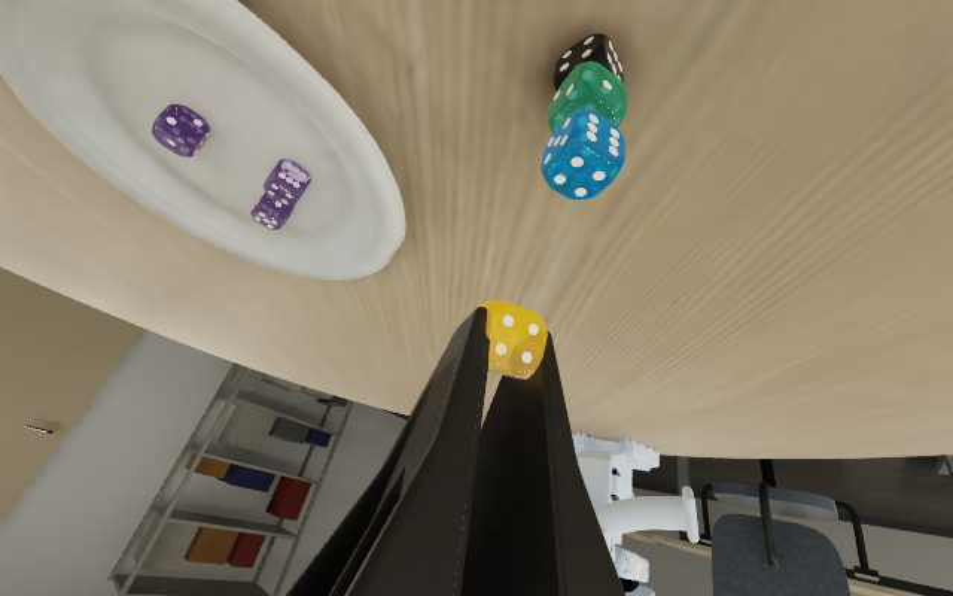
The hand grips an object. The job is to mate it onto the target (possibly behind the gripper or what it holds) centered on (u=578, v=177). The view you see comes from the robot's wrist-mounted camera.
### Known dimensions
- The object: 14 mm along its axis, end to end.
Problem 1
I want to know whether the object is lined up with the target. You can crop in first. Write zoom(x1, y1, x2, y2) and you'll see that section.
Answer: zoom(390, 100, 710, 420)
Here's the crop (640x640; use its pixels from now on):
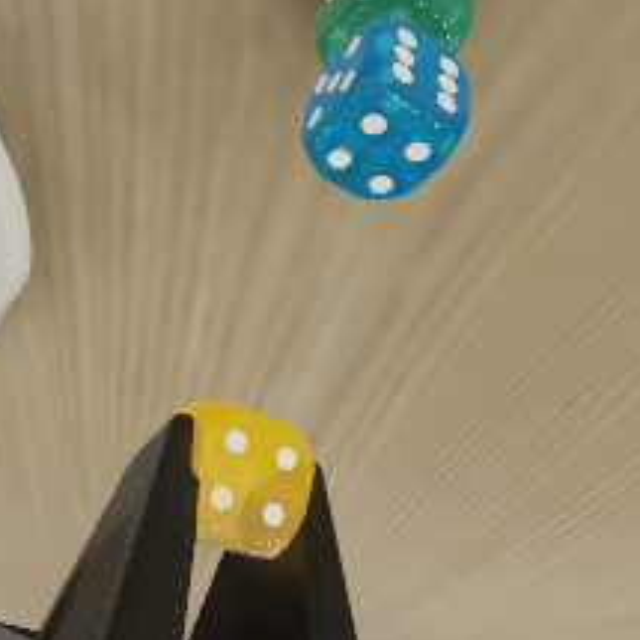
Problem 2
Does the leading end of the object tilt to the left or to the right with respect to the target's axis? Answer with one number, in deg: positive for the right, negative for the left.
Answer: +3.1
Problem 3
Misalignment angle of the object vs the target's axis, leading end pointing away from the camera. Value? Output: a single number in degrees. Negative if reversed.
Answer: -15.2
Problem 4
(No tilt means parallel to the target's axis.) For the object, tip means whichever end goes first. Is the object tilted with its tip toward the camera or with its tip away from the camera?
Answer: It's tilted 15.2° with its tip toward the camera.
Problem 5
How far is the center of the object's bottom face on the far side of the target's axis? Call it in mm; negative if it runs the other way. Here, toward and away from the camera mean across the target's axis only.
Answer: +15.0
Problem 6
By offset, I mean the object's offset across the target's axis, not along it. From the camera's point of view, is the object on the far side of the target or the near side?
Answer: The far side
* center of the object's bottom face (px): (241, 419)
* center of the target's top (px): (377, 155)
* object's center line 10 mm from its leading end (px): (219, 506)
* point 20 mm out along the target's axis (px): (357, 297)
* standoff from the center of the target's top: 27.5 mm
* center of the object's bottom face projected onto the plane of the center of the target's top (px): (280, 236)
